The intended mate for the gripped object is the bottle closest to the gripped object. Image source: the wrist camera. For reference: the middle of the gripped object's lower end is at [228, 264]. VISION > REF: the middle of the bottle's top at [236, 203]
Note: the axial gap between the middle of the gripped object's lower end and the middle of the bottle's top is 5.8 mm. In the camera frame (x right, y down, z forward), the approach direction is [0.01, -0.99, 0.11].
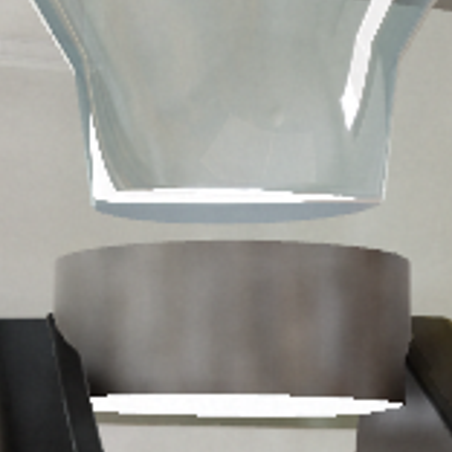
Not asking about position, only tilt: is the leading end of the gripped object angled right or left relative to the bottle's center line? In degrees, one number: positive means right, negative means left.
+1

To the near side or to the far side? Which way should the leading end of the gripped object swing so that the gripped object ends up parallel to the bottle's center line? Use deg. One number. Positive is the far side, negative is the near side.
0

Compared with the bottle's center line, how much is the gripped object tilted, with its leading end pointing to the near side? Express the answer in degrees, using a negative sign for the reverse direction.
0

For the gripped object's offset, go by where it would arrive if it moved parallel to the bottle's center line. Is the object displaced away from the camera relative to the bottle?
No

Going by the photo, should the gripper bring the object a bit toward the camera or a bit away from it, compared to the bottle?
A bit away from the camera, 3.9 mm.

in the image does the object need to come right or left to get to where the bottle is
right

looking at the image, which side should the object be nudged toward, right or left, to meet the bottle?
right
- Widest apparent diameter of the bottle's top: 296 px
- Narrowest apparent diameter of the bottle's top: 45 px
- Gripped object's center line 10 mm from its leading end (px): [228, 382]
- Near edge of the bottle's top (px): [236, 179]
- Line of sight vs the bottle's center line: 81 degrees
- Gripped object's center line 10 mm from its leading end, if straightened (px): [230, 382]
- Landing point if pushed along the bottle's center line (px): [227, 197]
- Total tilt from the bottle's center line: 1 degree
